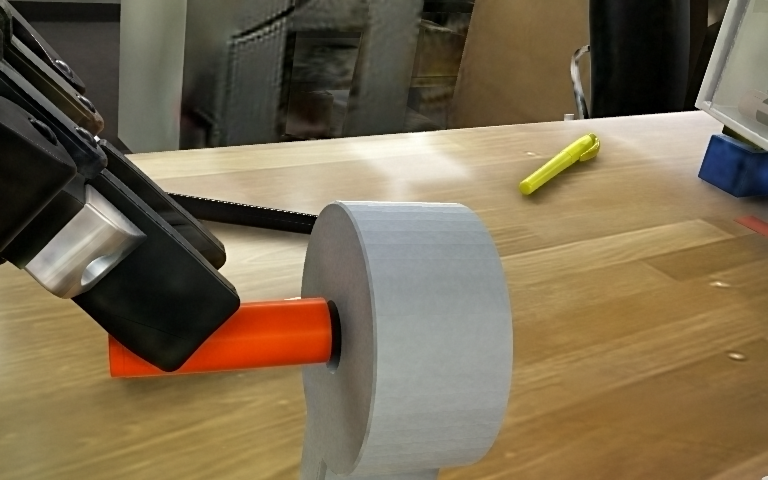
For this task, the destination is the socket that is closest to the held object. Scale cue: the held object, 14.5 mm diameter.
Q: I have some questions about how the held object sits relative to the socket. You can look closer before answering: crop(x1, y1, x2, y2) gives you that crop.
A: crop(190, 220, 410, 440)
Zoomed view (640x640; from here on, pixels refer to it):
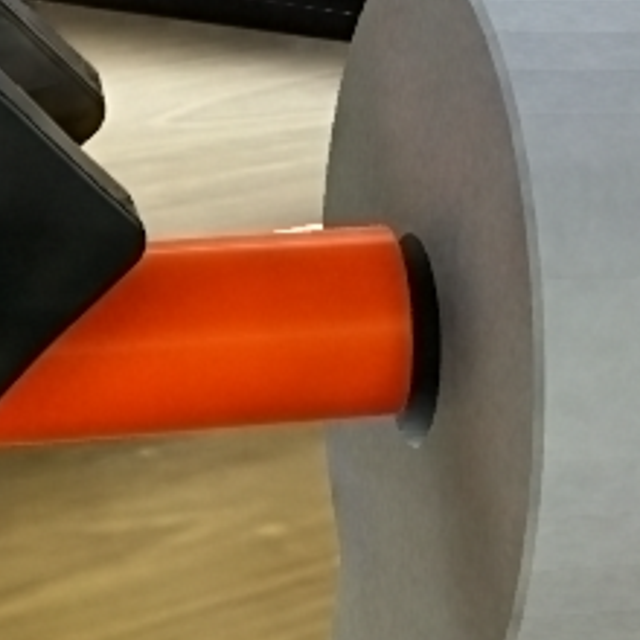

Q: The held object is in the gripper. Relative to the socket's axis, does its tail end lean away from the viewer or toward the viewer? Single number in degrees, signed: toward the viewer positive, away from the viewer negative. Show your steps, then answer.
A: Leading end at [392, 319]
20 mm back along its center line: [131, 339]
If it were straight, that would be at [132, 327]
The difference has a component of 2.4 px away from the viewer
At about 2.22 px/mm, that's 2.4 / 2.22 = 1.1 mm
Its tail end leans asin(1.1 / 20) = 3° that way, so its leading end points toward the viewer
Final answer: -3

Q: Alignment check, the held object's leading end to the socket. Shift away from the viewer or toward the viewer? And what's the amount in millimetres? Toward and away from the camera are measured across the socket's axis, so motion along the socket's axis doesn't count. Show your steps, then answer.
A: Leading end at [392, 319], socket at [411, 339]
Gap along the axis ≈ 3.6 mm
Pushed straight in, it lands at [437, 318]
Its miss has a component of 27.1 px toward the viewer
Scale that way ≈ 3.49 px/mm
Offset = 27.1 / 3.49 = 7.8 mm
Final answer: away, 7.8 mm

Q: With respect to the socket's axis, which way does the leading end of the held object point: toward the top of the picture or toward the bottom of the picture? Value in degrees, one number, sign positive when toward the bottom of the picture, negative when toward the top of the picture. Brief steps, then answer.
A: Leading end at [392, 319]
20 mm back along its center line: [131, 339]
If it were straight, that would be at [132, 327]
The difference has a component of 11.4 px toward the bottom of the picture
At about 13.47 px/mm, that's 11.4 / 13.47 = 0.8 mm
Its tail end leans asin(0.8 / 20) = 2° that way, so its leading end points toward the top of the picture
Final answer: -2
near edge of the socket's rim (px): [440, 338]
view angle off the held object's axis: 78°
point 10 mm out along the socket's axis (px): [289, 343]
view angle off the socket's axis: 74°
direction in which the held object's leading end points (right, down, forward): [0.96, -0.04, 0.28]
